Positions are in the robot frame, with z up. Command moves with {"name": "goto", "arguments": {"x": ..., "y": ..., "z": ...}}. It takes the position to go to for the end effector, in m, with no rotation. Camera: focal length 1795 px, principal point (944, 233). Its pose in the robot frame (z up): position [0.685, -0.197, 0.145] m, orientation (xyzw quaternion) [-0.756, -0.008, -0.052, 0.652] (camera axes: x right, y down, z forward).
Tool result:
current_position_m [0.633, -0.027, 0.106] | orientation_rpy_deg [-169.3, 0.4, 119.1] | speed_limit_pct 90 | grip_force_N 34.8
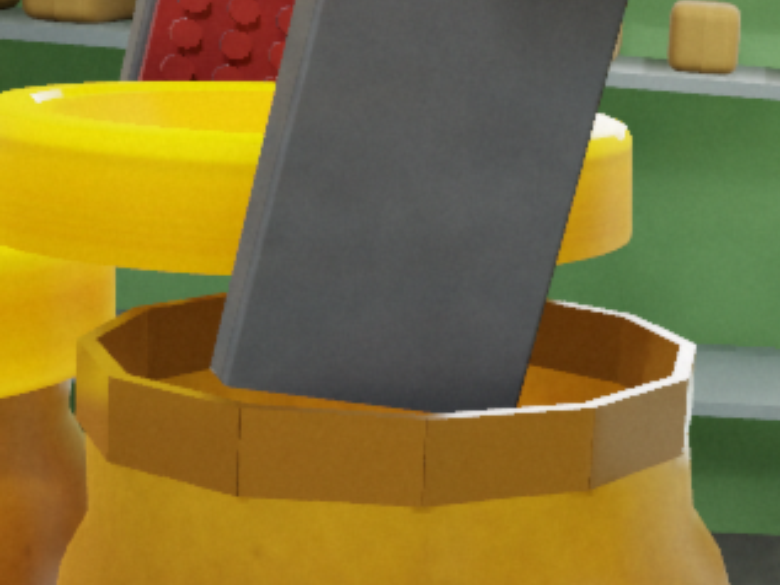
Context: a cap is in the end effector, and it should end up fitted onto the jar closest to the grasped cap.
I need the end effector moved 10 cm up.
{"name": "goto", "arguments": {"x": 0.633, "y": -0.027, "z": 0.206}}
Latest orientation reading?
[-169.3, 0.4, 119.1]
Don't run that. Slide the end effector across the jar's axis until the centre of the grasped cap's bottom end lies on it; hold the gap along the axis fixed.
{"name": "goto", "arguments": {"x": 0.645, "y": -0.041, "z": 0.106}}
